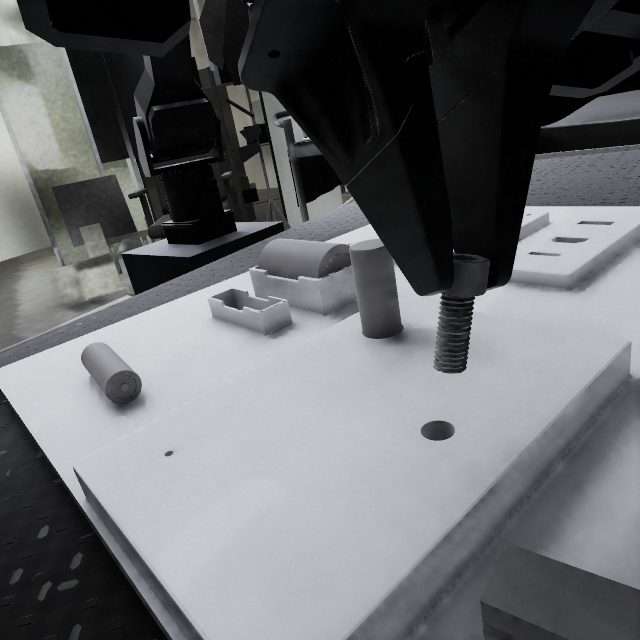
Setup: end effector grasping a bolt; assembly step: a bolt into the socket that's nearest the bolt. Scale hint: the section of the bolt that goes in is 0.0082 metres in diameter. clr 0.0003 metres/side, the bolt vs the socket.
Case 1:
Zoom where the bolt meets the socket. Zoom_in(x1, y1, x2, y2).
zoom_in(310, 240, 600, 530)
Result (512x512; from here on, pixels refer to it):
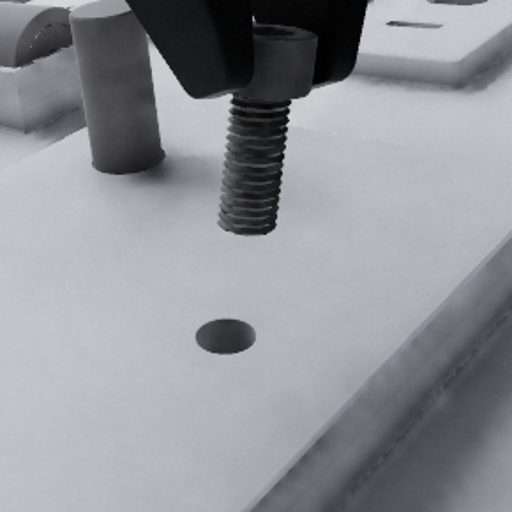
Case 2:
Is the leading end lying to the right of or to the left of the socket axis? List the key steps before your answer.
Leading end at (246, 226), socket at (225, 335)
Gap along the axis ≈ 19.3 mm
Pushed straight in, it lands at (256, 337)
Its miss has a component of 30.8 px to the right
Scale that way ≈ 6.72 px/mm
Offset = 30.8 / 6.72 = 4.6 mm
Final answer: Right
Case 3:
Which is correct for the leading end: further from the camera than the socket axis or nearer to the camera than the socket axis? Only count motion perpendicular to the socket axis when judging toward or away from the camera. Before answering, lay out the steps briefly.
Leading end at (246, 226), socket at (225, 335)
Gap along the axis ≈ 19.3 mm
Pushed straight in, it lands at (256, 337)
Its miss has a component of 3.8 px nearer to the camera
Scale that way ≈ 3.92 px/mm
Offset = 3.8 / 3.92 = 1.0 mm
Final answer: Nearer
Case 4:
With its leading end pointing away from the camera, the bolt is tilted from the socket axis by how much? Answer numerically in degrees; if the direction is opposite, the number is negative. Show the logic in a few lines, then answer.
If it were straight, the bolt would be seen about 61° from end-on
It's seen about 69° from end-on
Its rear end leans 69 - 61 = 8° further from the camera, so its leading end points nearer to the camera
Final answer: -8
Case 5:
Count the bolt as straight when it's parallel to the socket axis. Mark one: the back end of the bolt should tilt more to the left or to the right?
left
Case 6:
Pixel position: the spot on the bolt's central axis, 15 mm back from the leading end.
(257, 126)
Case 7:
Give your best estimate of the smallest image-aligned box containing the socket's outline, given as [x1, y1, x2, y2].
[196, 318, 255, 353]
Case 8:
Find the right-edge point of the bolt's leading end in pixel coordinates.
(276, 229)
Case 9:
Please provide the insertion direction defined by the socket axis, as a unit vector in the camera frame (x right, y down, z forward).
[0.18, 0.91, 0.37]
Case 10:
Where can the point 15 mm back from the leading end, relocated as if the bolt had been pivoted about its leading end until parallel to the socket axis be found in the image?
(237, 130)
